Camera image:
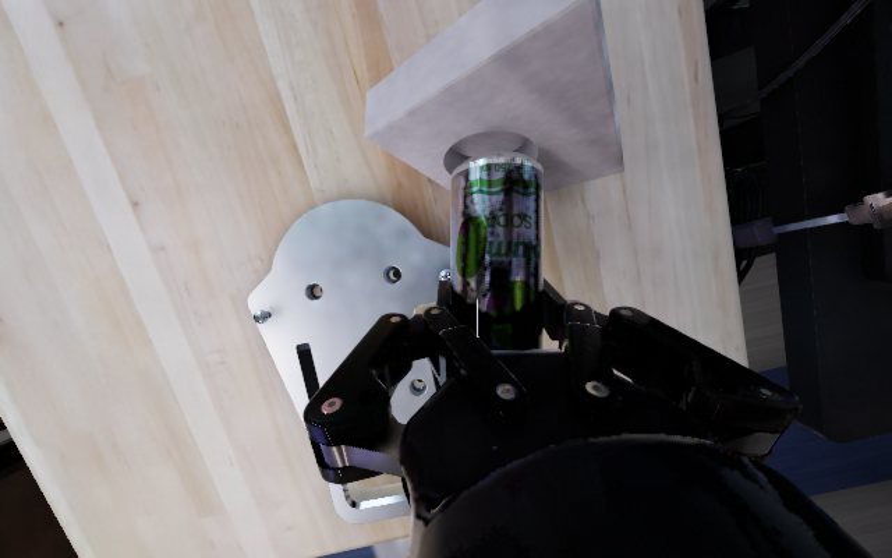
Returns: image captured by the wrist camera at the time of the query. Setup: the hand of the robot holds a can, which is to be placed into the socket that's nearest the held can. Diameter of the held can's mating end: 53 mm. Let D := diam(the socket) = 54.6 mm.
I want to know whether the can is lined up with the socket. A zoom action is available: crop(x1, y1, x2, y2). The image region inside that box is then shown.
crop(320, 80, 660, 420)
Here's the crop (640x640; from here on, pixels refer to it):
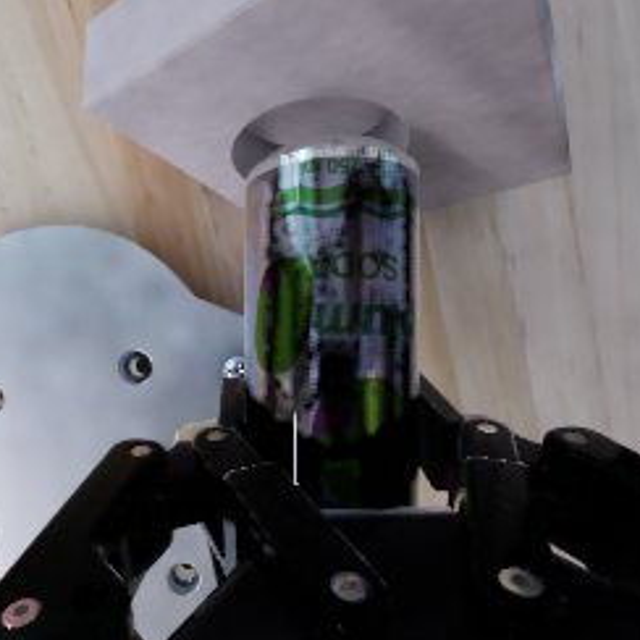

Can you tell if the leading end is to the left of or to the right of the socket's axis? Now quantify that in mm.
right, 4 mm

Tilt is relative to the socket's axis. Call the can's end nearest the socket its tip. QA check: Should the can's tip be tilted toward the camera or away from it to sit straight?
The tip should be tilted 7° away from the camera.

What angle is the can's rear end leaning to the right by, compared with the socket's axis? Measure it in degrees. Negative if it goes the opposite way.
-1
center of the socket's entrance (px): (317, 155)
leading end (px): (329, 167)
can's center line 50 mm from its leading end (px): (329, 327)
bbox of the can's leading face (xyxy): [256, 131, 407, 194]
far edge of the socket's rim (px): (319, 196)
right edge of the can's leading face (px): (406, 162)
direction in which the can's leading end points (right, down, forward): [0.00, -1.00, 0.00]
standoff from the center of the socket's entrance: 5 mm
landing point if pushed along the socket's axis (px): (329, 153)
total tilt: 7°
